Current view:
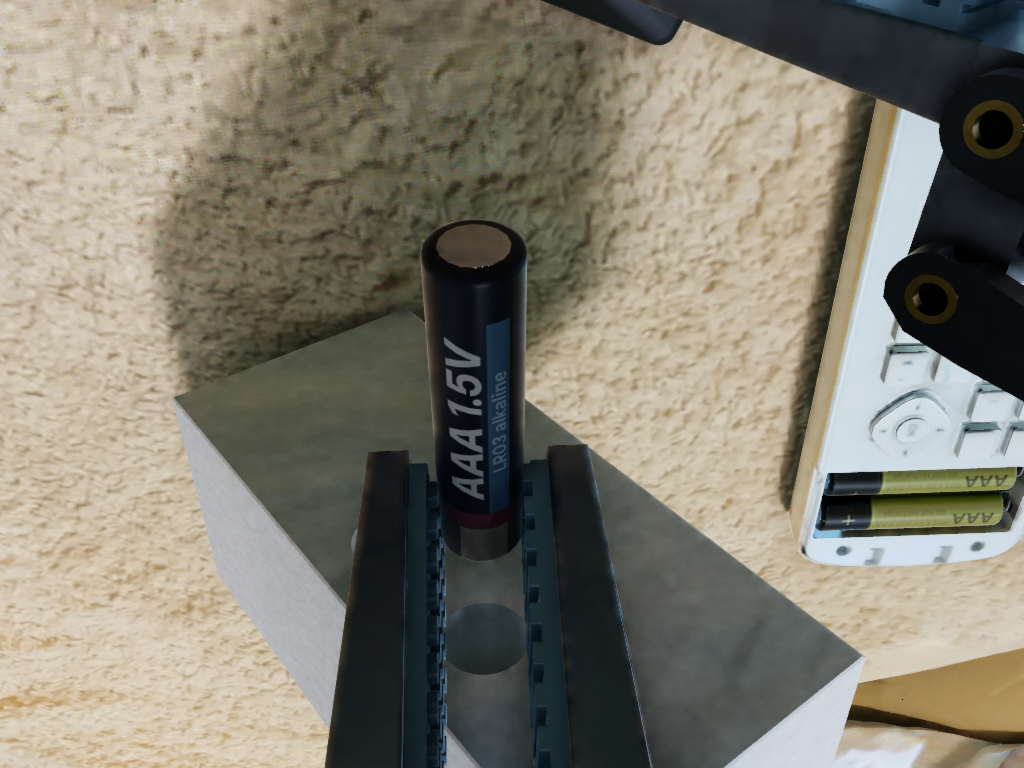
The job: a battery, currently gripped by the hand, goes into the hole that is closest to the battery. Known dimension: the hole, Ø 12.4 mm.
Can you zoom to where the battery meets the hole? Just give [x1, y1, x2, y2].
[310, 238, 840, 768]
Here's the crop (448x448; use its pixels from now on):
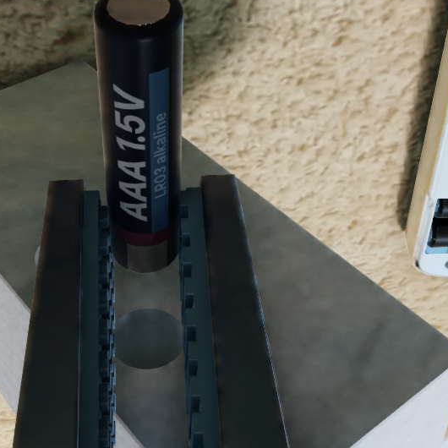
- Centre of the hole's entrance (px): [147, 337]
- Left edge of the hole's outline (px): [108, 339]
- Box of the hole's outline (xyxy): [109, 308, 185, 369]
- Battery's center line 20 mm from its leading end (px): [142, 158]
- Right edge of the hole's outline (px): [185, 336]
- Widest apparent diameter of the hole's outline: 76 px
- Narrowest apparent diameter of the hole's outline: 60 px
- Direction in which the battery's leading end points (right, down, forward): [0.00, 0.73, 0.68]
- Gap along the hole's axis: 19.3 mm
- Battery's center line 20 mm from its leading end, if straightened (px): [141, 145]
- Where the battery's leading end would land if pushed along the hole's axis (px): [148, 337]
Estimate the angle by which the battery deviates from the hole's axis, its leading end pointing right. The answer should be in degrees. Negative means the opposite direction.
-0.3
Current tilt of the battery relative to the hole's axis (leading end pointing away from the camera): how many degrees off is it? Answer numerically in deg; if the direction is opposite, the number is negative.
7.3
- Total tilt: 7.3°
